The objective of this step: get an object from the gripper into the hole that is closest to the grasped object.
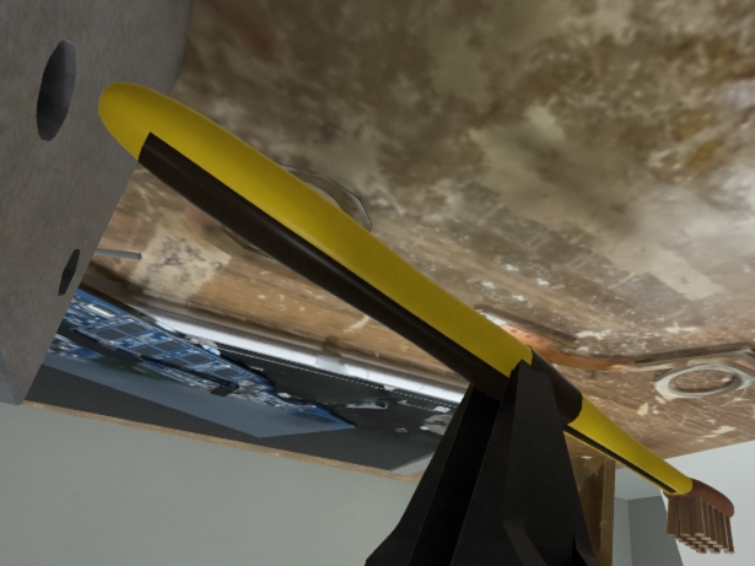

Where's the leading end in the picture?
x=103, y=96

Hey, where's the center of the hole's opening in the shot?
x=57, y=92

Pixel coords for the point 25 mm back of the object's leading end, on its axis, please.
x=302, y=231

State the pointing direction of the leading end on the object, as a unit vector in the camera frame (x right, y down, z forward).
[-0.74, -0.48, -0.47]

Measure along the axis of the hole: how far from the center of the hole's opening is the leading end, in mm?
4.5 mm

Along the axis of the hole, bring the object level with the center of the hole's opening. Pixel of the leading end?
x=55, y=73

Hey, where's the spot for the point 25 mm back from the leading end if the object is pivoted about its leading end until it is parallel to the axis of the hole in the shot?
x=319, y=197

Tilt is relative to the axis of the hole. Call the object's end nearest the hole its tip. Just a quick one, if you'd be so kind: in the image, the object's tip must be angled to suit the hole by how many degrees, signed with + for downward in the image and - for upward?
+11.3°

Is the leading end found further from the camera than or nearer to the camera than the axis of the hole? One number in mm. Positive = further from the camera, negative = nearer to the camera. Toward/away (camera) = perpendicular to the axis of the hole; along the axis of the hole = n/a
-2.3

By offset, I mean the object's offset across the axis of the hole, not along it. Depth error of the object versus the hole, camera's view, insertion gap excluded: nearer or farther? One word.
nearer
